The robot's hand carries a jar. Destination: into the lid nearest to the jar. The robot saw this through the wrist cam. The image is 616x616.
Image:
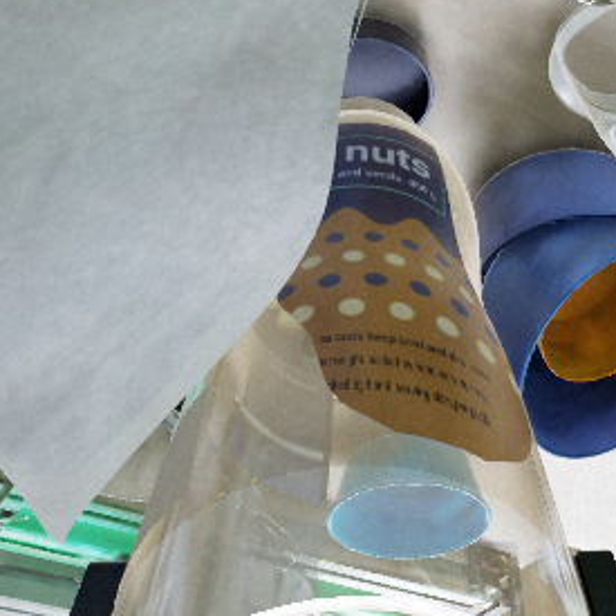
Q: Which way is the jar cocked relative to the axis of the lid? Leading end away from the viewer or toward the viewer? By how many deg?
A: 20° away
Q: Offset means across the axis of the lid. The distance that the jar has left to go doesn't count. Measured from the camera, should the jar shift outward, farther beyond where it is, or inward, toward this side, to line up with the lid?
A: Inward
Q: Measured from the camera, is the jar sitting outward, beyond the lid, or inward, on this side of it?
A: Outward
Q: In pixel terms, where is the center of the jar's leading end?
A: [359, 163]
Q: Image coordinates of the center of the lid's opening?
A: [362, 95]
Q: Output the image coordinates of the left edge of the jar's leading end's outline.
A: [288, 161]
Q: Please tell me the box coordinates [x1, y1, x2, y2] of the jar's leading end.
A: [289, 96, 428, 228]
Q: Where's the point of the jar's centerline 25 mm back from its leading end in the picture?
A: [358, 191]
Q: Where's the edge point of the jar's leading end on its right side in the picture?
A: [428, 164]
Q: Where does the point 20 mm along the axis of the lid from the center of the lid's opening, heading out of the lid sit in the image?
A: [361, 125]
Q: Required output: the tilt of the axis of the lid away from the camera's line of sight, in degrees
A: 40
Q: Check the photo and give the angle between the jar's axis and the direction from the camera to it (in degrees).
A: 25
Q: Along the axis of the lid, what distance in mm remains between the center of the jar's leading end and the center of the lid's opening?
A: 26.5 mm
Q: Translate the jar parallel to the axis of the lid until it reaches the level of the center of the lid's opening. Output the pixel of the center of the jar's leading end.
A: [360, 121]
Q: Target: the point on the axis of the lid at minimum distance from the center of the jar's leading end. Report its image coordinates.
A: [361, 136]
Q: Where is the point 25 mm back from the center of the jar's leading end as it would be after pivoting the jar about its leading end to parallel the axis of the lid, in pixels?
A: [357, 209]
